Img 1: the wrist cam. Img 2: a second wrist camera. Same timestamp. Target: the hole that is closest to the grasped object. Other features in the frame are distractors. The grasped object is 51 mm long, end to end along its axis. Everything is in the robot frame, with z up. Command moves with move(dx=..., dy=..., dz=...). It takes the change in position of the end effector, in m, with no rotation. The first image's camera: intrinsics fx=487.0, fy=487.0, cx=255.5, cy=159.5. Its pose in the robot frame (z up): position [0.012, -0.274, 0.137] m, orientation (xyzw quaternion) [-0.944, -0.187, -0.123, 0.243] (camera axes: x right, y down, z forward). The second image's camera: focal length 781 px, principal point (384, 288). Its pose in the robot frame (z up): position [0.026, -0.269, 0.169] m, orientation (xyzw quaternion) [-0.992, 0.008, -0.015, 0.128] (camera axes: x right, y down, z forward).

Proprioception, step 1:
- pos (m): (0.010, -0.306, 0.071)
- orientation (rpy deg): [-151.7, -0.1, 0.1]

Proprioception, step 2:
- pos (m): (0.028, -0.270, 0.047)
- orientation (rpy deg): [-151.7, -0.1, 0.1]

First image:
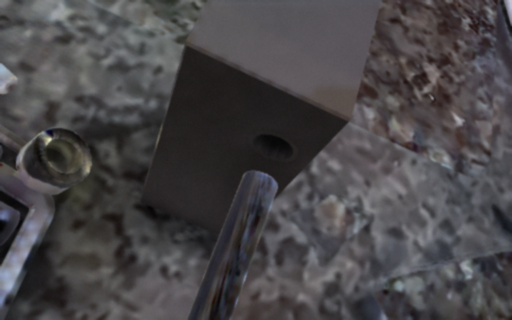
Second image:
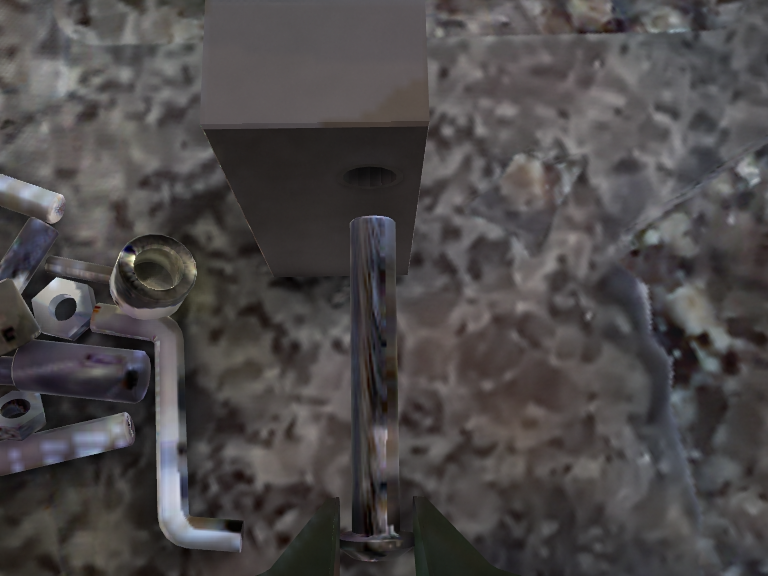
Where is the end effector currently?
(0.028, -0.270, 0.047)
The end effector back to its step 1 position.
move(dx=-0.018, dy=-0.036, dz=0.024)
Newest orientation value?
[-151.7, -0.1, 0.1]
